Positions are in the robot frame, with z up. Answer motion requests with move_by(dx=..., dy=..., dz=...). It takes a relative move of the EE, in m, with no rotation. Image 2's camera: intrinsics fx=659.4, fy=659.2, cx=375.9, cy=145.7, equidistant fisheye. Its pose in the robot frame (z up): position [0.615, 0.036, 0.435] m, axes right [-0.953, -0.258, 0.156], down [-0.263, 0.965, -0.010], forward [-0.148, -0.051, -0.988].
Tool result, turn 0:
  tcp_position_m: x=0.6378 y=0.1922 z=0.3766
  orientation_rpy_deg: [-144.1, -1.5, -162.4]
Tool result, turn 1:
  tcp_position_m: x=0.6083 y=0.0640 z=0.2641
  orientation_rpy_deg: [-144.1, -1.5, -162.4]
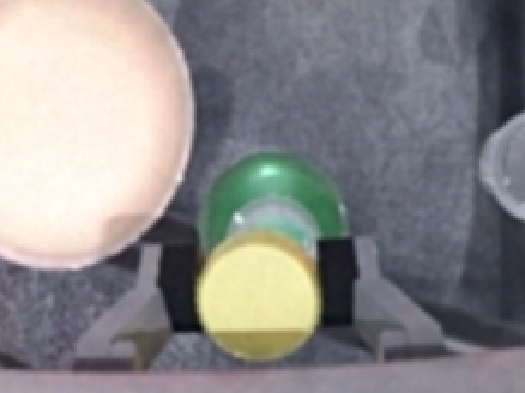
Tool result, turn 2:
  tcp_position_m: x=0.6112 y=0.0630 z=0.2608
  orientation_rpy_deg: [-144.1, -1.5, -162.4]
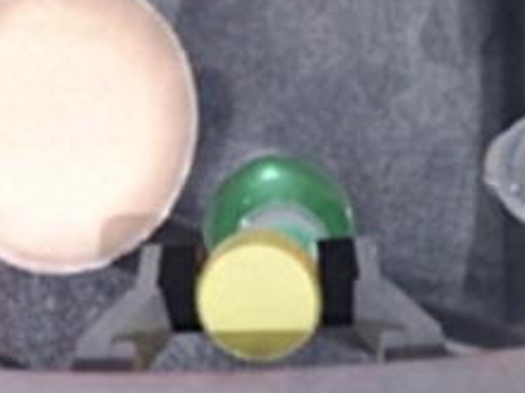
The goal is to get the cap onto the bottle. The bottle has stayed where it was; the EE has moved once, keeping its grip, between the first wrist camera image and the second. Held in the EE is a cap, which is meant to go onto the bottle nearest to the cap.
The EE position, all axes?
x=0.6112 y=0.0630 z=0.2608

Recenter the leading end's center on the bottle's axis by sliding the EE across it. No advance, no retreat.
move_by(dx=-0.0052, dy=-0.0041, dz=0.0000)

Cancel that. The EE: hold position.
move_by(dx=0.0000, dy=0.0000, dz=0.0000)
